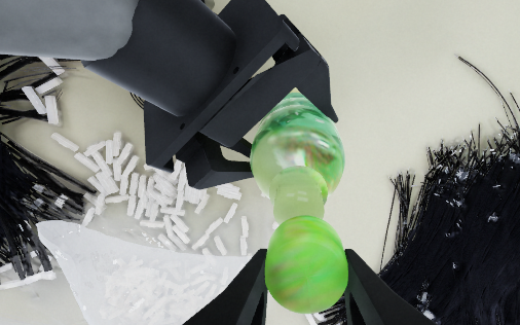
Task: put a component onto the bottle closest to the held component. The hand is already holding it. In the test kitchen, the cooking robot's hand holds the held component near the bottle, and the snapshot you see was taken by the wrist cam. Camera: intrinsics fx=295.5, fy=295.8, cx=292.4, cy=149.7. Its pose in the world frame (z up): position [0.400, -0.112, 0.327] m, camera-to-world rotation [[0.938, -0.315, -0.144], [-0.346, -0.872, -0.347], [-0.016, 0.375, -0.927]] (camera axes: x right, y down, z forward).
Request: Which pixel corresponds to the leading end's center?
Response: [305, 250]
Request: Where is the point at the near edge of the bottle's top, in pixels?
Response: [298, 189]
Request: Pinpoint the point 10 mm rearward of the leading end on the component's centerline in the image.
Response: [305, 262]
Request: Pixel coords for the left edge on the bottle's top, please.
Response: [273, 212]
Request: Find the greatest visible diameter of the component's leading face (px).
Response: 74
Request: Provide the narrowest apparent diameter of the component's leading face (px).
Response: 70
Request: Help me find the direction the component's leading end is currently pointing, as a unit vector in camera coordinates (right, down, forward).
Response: [0.02, -0.12, 0.99]
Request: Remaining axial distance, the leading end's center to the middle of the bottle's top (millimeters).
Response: 22.9 mm
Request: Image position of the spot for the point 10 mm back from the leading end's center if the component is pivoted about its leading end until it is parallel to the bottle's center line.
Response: [305, 268]
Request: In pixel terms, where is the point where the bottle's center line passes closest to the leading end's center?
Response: [299, 244]
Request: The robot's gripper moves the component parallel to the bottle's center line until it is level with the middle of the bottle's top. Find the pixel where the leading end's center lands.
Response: [304, 217]
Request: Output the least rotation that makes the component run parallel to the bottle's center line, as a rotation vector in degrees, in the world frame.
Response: [14, -5, 0]
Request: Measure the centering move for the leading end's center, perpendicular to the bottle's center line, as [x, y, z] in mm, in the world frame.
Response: [-1.4, 3.5, 0.0]
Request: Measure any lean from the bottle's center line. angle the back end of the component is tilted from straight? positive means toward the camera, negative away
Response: +15°
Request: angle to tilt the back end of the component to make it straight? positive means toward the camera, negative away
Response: -15°
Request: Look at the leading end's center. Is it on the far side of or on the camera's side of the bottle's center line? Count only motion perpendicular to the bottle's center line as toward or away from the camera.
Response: far side
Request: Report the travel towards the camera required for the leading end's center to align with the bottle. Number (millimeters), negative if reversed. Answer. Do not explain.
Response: 2.9
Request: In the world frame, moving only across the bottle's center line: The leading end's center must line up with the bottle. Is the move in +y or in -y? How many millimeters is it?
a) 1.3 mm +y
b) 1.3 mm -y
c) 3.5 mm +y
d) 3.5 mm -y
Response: c
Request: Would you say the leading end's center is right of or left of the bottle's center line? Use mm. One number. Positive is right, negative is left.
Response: 2.4
